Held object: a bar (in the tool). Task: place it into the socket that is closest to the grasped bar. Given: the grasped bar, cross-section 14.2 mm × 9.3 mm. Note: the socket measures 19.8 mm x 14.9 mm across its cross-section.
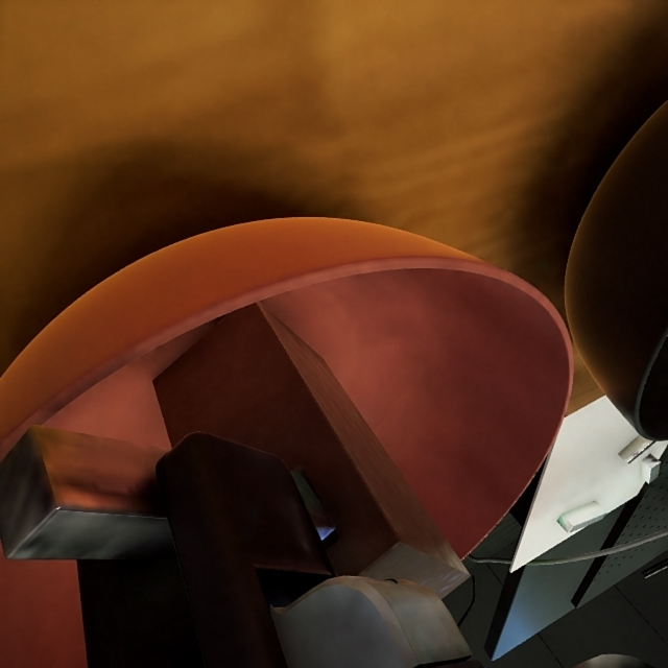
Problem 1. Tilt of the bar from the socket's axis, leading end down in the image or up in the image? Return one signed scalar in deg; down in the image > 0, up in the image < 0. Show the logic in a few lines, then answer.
Leading end at (303, 514)
50 mm back along its center line: (78, 495)
If it were straight, that would be at (98, 425)
The difference has a component of 72.7 px down in the image
At about 8.65 px/mm, that's 72.7 / 8.65 = 8.4 mm
Its tail end leans asin(8.4 / 50) = 10° that way, so its leading end points up in the image
Answer: -10
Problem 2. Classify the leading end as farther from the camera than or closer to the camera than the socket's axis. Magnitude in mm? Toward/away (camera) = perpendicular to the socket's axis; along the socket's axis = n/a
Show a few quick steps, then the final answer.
Leading end at (303, 514), socket at (292, 520)
Gap along the axis ≈ 3.6 mm
Pushed straight in, it lands at (312, 518)
Its miss has a component of 18.2 px closer to the camera
Scale that way ≈ 3.94 px/mm
Offset = 18.2 / 3.94 = 4.6 mm
Answer: Closer, 4.6 mm
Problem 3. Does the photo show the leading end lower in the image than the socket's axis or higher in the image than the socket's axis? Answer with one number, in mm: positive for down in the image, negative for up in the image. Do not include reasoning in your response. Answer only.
-1.9
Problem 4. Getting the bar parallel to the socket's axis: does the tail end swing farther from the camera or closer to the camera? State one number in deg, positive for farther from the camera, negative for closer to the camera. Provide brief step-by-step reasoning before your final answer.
If it were straight, the bar would be seen about 35° from end-on
It's seen about 33° from end-on
Its tail end leans 35 - 33 = 2° closer to the camera, so its leading end points farther from the camera
Answer: 2
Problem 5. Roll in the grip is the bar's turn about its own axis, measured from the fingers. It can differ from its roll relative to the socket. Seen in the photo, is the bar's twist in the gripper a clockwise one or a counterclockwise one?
It's a counterclockwise twist.
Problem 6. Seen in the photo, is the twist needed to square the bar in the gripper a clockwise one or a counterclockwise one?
It's a clockwise twist.
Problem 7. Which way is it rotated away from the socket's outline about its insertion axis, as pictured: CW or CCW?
CCW
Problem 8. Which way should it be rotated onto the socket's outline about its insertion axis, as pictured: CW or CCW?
CW
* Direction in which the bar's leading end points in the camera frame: [0.50, 0.33, 0.80]
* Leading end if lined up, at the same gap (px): (282, 516)
